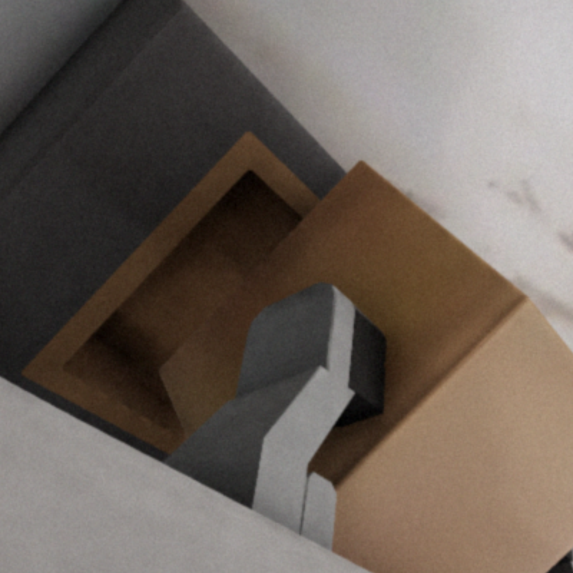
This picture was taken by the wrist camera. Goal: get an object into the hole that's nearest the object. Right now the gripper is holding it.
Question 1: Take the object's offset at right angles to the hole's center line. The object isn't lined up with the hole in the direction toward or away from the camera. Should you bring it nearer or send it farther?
Farther

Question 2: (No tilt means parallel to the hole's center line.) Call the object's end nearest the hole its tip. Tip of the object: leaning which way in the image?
Left

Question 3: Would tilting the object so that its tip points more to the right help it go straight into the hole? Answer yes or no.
yes

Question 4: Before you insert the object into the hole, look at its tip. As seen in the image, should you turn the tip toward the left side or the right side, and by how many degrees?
The right side, 2.5 degrees

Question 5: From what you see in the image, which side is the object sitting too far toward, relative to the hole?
The right

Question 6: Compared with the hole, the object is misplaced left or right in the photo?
Right

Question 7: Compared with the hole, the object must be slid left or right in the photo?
Left
